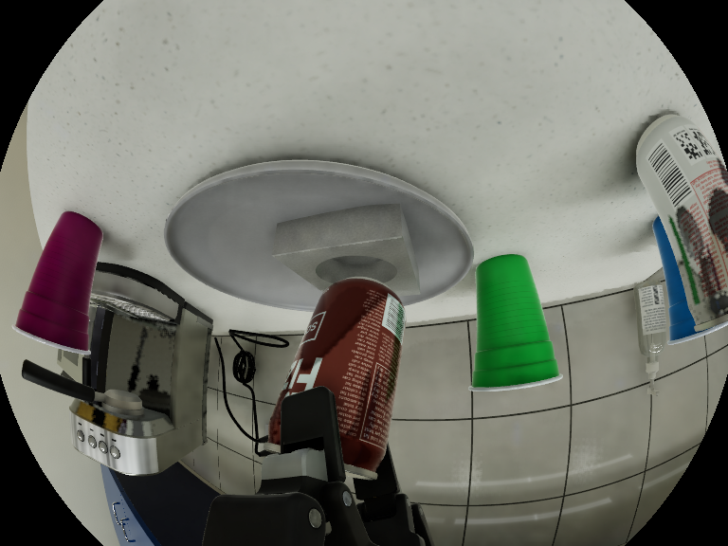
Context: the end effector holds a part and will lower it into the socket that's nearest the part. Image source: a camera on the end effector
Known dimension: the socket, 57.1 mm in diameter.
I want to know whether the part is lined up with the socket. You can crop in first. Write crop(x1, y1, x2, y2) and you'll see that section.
crop(230, 200, 500, 470)
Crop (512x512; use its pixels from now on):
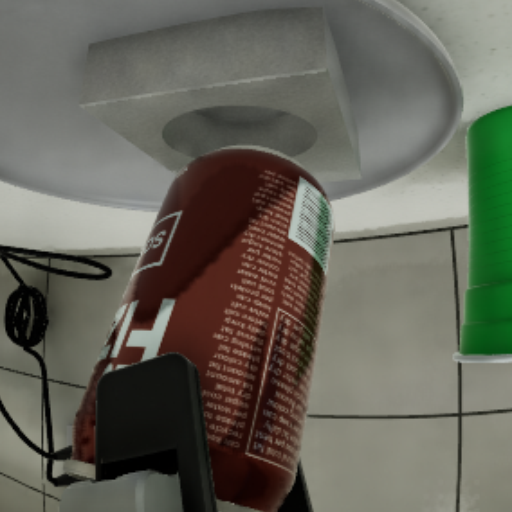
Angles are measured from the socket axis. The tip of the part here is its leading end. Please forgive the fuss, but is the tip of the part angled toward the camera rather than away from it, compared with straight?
No
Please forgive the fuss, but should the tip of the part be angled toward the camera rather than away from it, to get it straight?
Yes
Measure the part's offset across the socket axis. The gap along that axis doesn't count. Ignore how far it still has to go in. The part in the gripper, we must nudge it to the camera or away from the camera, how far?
Away from the camera, 5.2 mm.
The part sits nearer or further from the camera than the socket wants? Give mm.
Nearer, 5.2 mm.
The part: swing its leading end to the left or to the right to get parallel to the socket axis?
Left
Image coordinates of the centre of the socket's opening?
[239, 139]
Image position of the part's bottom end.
[256, 192]
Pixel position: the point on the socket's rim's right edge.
[316, 139]
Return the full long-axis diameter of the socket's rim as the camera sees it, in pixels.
156 px
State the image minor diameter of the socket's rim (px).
58 px
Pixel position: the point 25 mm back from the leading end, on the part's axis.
[240, 250]
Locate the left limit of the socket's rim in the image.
[162, 138]
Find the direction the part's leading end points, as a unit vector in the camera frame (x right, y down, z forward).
[0.20, -0.66, 0.73]
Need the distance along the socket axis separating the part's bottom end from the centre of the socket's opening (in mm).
21.8 mm
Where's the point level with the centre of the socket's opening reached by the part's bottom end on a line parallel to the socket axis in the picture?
[256, 133]
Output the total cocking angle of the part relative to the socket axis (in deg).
28.1 degrees
